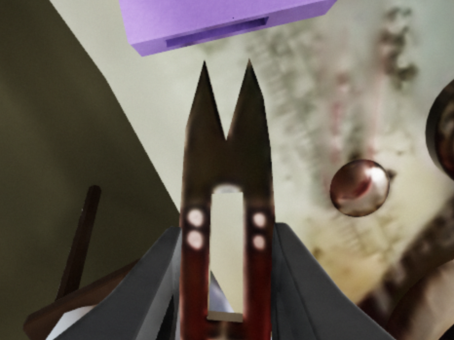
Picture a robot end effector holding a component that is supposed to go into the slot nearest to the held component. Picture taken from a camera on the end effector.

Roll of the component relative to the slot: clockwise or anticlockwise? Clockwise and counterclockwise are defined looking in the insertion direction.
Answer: anticlockwise
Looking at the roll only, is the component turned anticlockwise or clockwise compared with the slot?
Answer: anticlockwise
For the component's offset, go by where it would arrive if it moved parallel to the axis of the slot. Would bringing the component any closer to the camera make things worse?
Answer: No
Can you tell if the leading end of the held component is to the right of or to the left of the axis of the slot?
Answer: right
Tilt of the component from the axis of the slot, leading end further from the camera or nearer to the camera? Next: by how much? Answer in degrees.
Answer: 2 degrees further
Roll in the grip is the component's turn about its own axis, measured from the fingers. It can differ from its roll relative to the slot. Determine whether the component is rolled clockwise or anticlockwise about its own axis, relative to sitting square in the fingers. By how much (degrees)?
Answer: 2 degrees anticlockwise
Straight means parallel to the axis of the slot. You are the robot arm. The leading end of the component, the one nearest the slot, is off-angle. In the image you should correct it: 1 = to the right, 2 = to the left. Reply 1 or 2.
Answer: 2
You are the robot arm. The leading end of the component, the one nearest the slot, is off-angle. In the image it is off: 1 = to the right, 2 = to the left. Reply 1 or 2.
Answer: 1
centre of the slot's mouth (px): [216, 32]
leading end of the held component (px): [227, 59]
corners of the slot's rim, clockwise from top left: [163, 40], [269, 16], [265, 24], [167, 47]
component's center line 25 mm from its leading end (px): [226, 159]
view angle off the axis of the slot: 77 degrees
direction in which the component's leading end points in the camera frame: [0.01, -0.99, 0.12]
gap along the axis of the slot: 0.47 cm
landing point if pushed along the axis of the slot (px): [223, 41]
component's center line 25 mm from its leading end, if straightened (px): [251, 156]
